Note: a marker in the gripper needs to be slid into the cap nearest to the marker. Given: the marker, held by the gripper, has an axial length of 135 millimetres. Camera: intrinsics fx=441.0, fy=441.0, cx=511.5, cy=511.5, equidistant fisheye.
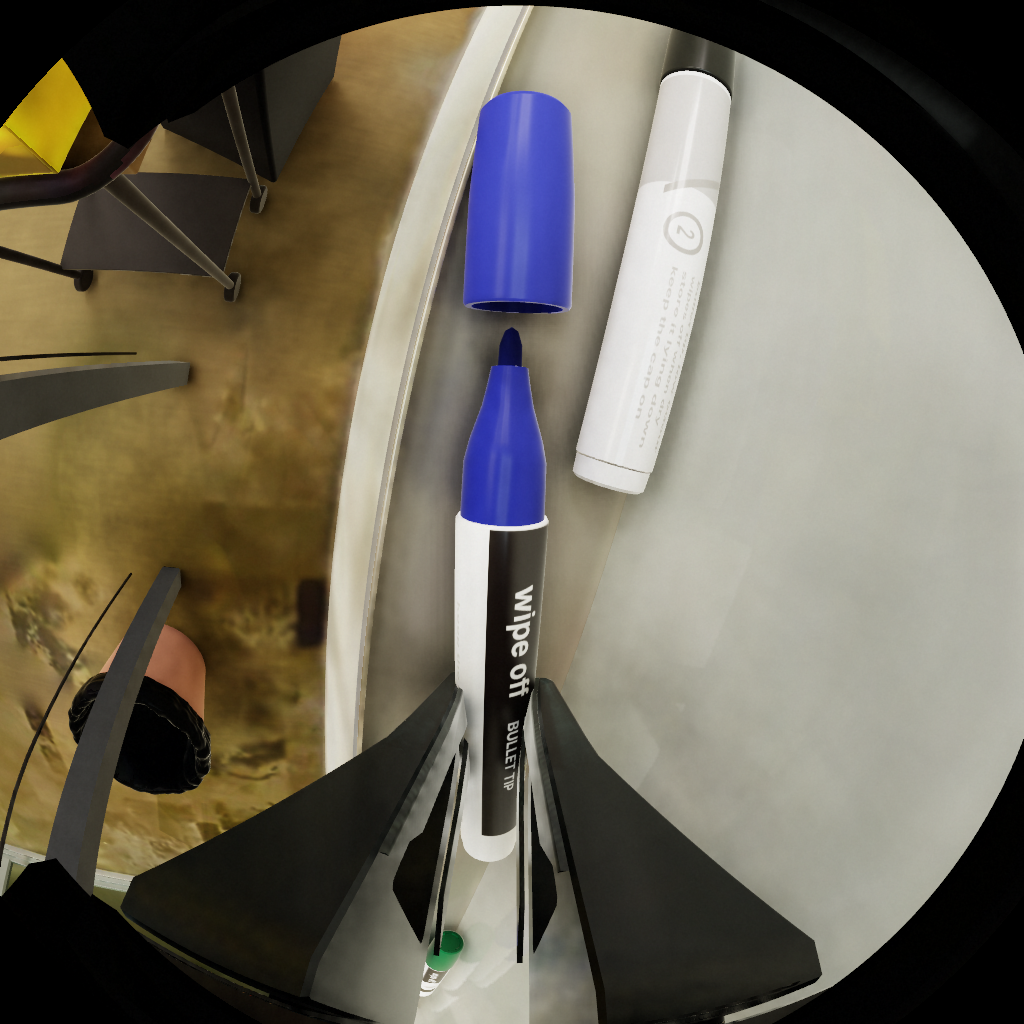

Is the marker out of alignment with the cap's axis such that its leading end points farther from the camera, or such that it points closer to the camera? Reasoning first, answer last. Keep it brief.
If it were straight, the marker would be seen about 86° from end-on
It's seen about 79° from end-on
Its rear end leans 86 - 79 = 7° closer to the camera, so its leading end points farther from the camera
Final answer: farther

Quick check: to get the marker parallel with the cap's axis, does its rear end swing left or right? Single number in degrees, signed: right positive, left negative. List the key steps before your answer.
Leading end at (511, 326)
50 mm back along its center line: (498, 591)
If it were straight, that would be at (501, 578)
The difference has a component of 2.1 px left
At about 4.95 px/mm, that's 2.1 / 4.95 = 0.4 mm
Its rear end leans asin(0.4 / 50) = 0° that way
Final answer: 0
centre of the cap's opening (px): (517, 307)
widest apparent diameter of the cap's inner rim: 91 px
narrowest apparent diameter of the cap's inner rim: 10 px
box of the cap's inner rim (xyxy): [471, 301, 562, 312]
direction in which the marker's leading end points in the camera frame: [0.05, -0.97, -0.23]
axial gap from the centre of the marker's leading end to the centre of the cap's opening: 3.1 mm
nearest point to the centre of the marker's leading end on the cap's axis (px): (516, 325)
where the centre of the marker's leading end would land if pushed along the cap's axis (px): (512, 310)
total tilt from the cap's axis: 7°
